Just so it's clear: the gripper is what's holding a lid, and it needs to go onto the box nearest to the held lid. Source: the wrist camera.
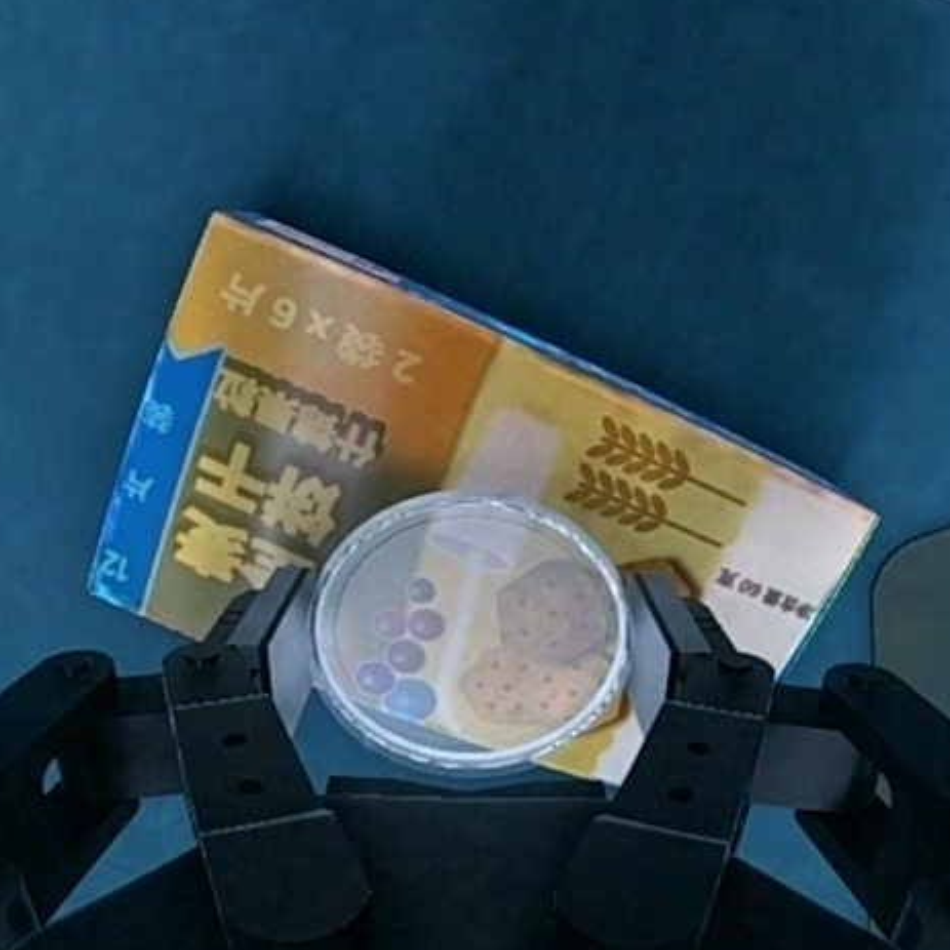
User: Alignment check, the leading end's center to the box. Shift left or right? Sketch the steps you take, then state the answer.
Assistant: Leading end at (469, 637), box at (478, 561)
Gap along the axis ≈ 15.4 mm
Pushed straight on, it lands at (469, 599)
Its miss has a component of 9.9 px left
Scale that way ≈ 4.95 px/mm
Offset = 9.9 / 4.95 = 2.0 mm
Answer: right
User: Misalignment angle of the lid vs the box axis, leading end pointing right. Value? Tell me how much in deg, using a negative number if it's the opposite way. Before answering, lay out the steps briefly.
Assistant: Leading end at (469, 637)
10 mm back along its center line: (469, 667)
If it were straight, that would be at (470, 666)
The difference has a component of 1.0 px left
At about 5.67 px/mm, that's 1.0 / 5.67 = 0.2 mm
Its back end leans asin(0.2 / 10) = 1° that way, so its leading end points right
Answer: 1
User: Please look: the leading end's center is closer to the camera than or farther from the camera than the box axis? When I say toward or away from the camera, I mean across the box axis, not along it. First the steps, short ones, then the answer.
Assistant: Leading end at (469, 637), box at (478, 561)
Gap along the axis ≈ 15.4 mm
Pushed straight on, it lands at (469, 599)
Its miss has a component of 38.4 px farther from the camera
Scale that way ≈ 4.41 px/mm
Offset = 38.4 / 4.41 = 8.7 mm
Answer: farther
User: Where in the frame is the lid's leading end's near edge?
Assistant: (466, 488)
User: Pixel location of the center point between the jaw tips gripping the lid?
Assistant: (470, 622)
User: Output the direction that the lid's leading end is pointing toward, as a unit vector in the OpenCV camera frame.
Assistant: [-0.01, -0.32, 0.95]
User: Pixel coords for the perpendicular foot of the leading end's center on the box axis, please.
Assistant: (479, 596)
